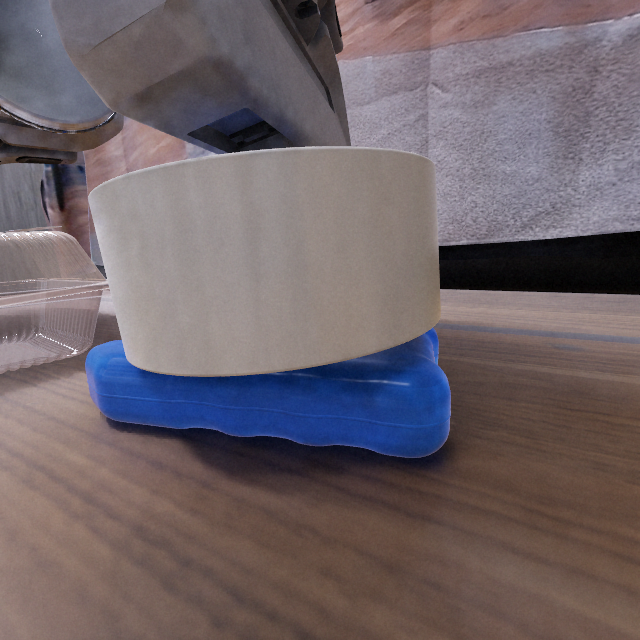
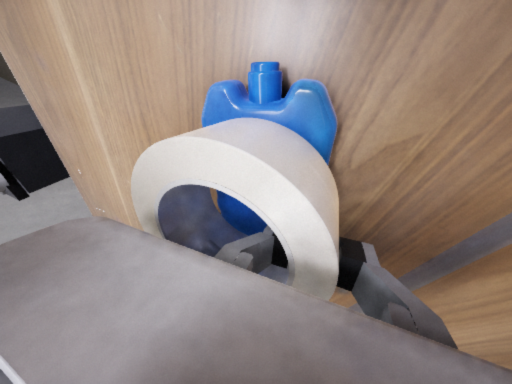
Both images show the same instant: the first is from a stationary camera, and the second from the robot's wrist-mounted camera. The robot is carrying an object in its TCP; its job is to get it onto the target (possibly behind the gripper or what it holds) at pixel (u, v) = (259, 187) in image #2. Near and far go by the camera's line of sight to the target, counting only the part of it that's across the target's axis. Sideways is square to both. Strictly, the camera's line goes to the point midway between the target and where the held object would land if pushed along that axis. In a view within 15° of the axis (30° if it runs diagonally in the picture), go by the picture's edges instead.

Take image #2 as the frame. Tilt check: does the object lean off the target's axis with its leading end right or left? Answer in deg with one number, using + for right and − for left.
3.6
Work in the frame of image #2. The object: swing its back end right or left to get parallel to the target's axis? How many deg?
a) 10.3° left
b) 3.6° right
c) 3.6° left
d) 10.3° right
b
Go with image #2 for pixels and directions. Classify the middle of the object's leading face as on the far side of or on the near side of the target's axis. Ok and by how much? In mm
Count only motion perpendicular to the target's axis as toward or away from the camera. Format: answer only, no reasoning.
Far side, 9.4 mm
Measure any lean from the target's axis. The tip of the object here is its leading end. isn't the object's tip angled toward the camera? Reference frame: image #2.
no
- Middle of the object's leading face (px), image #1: (288, 321)
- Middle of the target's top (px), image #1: (271, 332)
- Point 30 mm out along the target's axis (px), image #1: (266, 260)
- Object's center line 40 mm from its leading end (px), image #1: (274, 219)
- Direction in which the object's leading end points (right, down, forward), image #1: [0.11, 0.97, 0.21]
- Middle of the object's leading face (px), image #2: (253, 200)
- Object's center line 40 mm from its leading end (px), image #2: (225, 237)
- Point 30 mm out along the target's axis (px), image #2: (242, 213)
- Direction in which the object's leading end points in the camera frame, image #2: [0.38, -0.48, 0.79]
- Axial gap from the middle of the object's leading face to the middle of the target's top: 5.6 mm
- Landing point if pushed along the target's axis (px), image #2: (255, 196)
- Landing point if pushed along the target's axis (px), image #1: (289, 335)
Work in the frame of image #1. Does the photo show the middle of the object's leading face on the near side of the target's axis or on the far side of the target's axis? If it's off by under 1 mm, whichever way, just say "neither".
Near side
